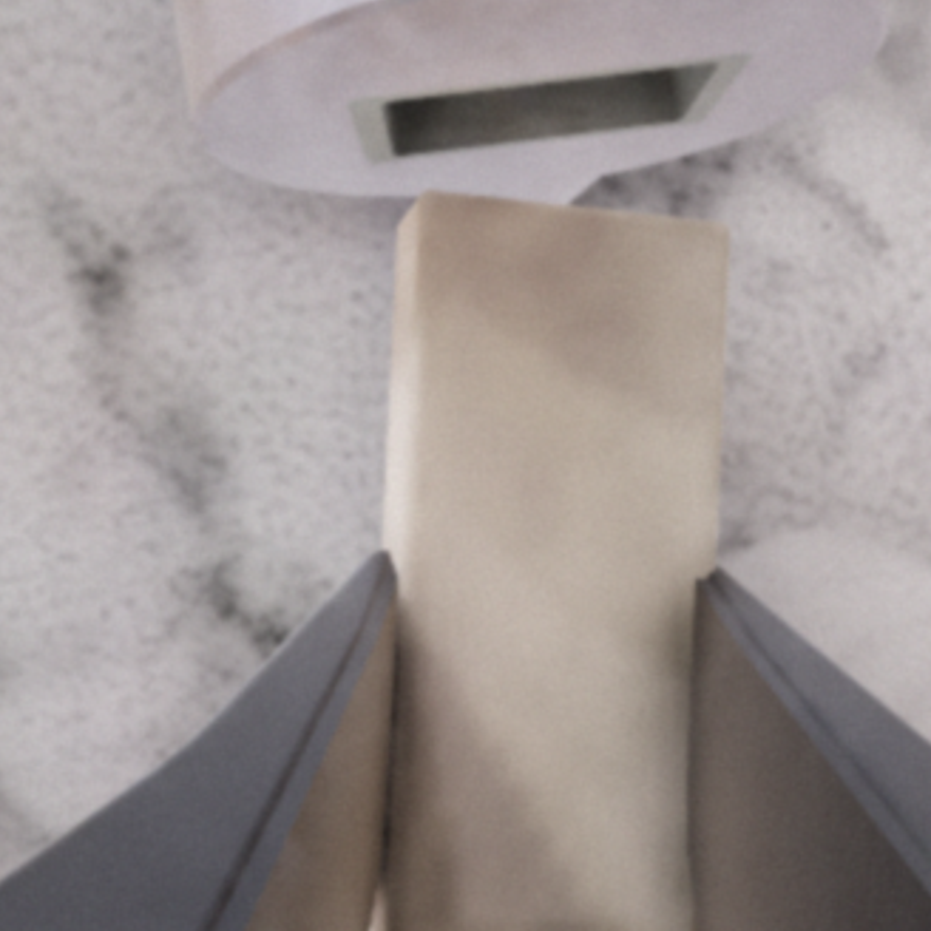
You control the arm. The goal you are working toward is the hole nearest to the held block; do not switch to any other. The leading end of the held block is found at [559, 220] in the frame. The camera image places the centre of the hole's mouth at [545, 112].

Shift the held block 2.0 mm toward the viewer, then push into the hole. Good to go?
Not yet. That move goes the wrong way. Tilt the held block's rear end 11° to the right, pivoting on its leading end. Twist it 11° anticlockwise, as seen from its rear end. Shift the held block 2.0 mm away from the viewer. Then guide it straight in.

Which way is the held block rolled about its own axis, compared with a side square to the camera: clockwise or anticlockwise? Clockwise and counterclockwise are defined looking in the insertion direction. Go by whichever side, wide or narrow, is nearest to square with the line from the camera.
Clockwise

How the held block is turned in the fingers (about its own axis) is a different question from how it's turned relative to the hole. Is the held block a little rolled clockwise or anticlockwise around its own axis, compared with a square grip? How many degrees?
Clockwise, 12°

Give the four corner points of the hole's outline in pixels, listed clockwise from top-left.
[379, 102], [721, 61], [680, 120], [393, 156]

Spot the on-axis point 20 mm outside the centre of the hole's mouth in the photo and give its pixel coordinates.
[581, 343]

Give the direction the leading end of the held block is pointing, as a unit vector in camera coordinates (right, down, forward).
[0.05, -1.00, 0.01]

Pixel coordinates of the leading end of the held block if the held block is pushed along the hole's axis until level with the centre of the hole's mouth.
[542, 106]
